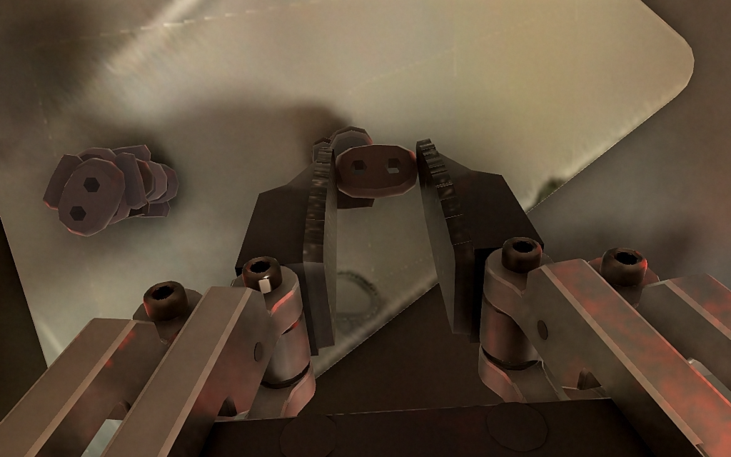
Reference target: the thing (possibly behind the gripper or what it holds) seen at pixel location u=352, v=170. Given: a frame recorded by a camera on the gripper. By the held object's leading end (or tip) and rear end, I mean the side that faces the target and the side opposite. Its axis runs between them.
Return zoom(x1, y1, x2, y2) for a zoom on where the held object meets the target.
zoom(300, 110, 440, 250)
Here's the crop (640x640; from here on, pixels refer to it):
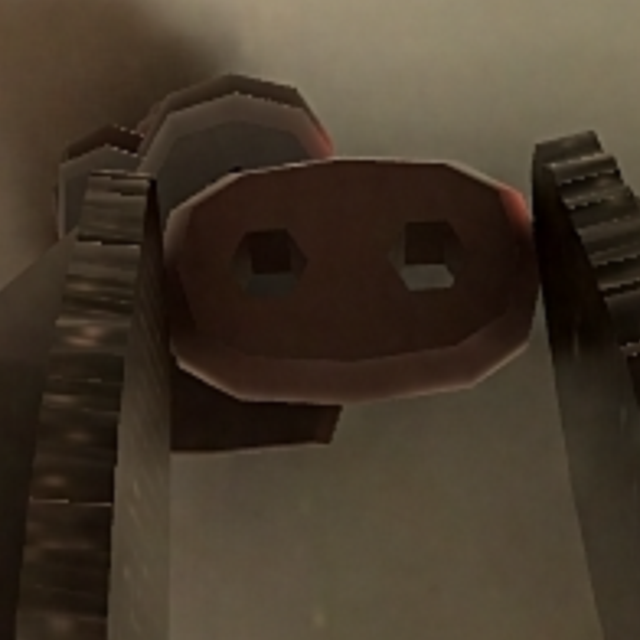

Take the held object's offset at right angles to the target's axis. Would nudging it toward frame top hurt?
No

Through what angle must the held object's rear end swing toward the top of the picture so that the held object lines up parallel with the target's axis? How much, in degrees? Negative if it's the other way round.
-24

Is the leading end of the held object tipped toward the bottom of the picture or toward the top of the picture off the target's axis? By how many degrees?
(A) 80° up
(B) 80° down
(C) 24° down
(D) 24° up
C
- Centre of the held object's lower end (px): [349, 301]
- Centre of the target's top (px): [241, 277]
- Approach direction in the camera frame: [0.00, -0.19, 0.98]
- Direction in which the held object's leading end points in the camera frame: [0.04, 0.23, 0.97]

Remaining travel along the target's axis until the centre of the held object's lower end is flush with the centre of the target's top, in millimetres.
Can't tell exactly when looking along the axis: about 0 to 11 mm. A side view would help.
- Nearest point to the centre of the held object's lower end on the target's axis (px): [239, 285]
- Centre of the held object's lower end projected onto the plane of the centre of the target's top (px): [347, 292]
